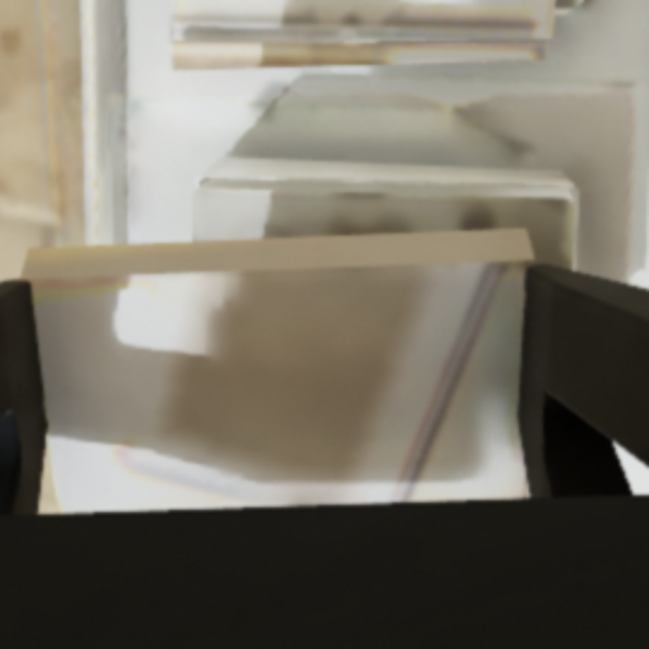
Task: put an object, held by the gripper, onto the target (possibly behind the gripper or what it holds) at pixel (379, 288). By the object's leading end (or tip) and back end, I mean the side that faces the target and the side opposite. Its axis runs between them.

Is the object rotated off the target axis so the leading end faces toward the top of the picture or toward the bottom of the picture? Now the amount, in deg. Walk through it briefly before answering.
Leading end at (286, 355)
10 mm back along its center line: (287, 419)
If it were straight, that would be at (264, 381)
The difference has a component of 39.9 px toward the bottom of the picture
At about 10.57 px/mm, that's 39.9 / 10.57 = 3.8 mm
Its back end leans asin(3.8 / 10) = 22° that way, so its leading end points toward the top of the picture
So: 22 deg up

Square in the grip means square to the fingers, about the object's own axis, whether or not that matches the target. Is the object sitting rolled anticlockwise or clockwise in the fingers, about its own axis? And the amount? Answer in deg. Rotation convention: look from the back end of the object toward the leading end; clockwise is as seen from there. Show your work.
Across its leading end, its midline runs from (50, 368) to (523, 341)
Square in the fingers, that would run from (49, 361) to (522, 348)
So it's rolled about 2° anticlockwise
So: 2 deg anticlockwise

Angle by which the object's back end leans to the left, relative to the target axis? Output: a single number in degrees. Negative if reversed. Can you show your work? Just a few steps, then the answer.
Leading end at (286, 355)
10 mm back along its center line: (287, 419)
If it were straight, that would be at (264, 381)
The difference has a component of 20.6 px to the right
At about 10.7 px/mm, that's 20.6 / 10.7 = 1.9 mm
Its back end leans asin(1.9 / 10) = 11° that way, so its leading end points to the left
So: -11

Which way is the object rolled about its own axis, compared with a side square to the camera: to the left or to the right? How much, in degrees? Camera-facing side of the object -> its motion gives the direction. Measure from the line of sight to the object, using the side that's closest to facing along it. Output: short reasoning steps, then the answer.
Across its leading end, its midline runs from (50, 368) to (523, 341)
Square to the camera, that would run from (48, 358) to (522, 352)
So it's rolled about 3° to the left
So: 3 deg left

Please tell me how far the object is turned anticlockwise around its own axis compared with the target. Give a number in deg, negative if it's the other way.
1

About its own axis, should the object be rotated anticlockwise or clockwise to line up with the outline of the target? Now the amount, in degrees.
1 deg clockwise

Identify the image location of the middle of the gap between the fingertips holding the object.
(280, 335)

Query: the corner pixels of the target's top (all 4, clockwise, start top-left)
(188, 186), (580, 196), (574, 392), (191, 374)

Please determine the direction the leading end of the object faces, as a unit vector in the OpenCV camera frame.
[-0.03, -0.53, 0.85]

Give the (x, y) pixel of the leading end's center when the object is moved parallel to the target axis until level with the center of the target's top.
(342, 289)

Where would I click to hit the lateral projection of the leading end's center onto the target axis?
(332, 354)
